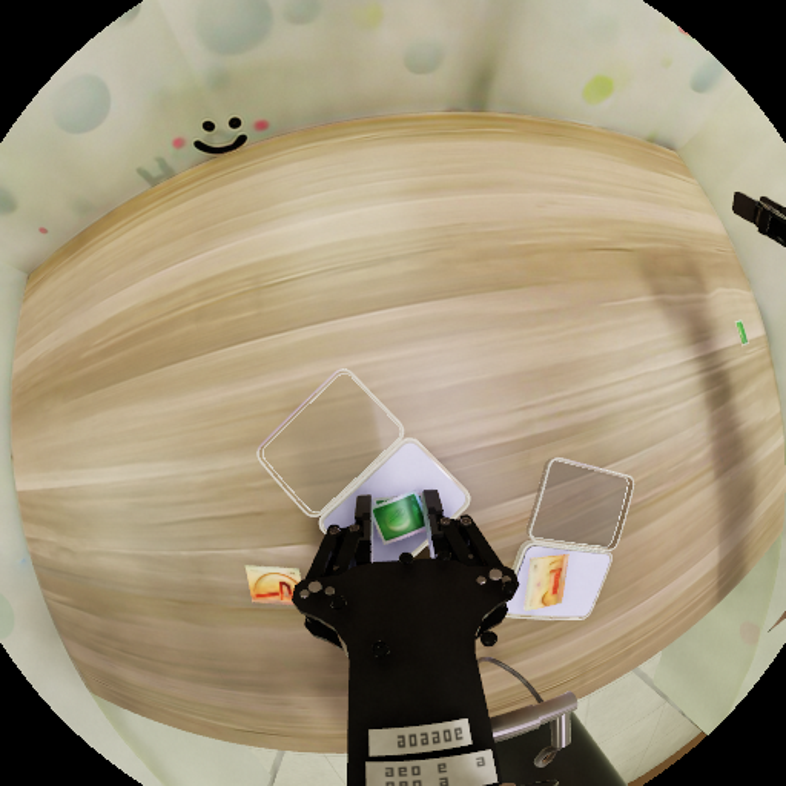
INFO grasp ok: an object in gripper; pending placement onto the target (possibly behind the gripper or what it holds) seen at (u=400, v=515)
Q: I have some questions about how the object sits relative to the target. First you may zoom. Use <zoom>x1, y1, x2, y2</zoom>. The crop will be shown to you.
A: <zoom>330, 440, 490, 600</zoom>
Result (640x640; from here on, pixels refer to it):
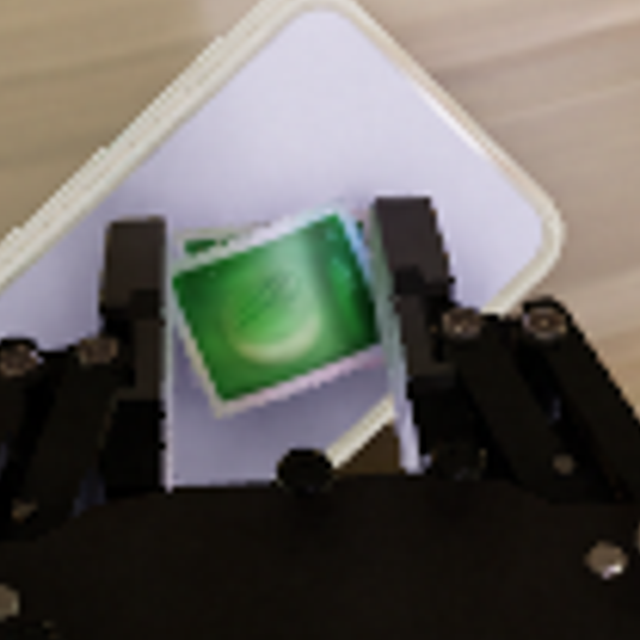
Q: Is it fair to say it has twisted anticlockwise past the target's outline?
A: Yes
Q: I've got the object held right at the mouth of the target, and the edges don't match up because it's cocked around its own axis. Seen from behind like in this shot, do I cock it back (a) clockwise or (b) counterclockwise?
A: a
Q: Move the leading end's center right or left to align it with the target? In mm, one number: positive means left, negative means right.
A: -0.4
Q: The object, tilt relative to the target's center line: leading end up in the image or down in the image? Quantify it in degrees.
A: Can't tell exactly from this view: probably between 14° up and 16° down. I'd look again from closer, or from another side.
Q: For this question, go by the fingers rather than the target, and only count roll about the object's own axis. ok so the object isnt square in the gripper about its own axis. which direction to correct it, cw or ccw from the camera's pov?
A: cw
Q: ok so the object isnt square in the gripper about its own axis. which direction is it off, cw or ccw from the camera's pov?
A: ccw
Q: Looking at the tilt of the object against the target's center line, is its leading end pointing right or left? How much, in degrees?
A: Unclear from this view: somewhere between 22° left and 9° right. I'd look again from closer, or from another side.
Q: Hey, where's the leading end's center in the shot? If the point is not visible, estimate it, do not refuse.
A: [279, 308]
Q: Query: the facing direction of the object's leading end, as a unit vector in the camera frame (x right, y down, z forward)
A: [-0.01, 0.16, 0.99]
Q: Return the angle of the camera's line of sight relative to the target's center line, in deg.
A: 14
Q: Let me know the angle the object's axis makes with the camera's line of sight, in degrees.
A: 13
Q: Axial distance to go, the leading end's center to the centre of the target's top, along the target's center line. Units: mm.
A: Hard to tell when looking along the axis: about 0 to 11 mm. A look from the side would settle it.
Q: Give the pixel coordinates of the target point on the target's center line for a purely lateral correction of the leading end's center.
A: [282, 307]
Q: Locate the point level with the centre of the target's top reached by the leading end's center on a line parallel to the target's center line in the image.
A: [278, 301]
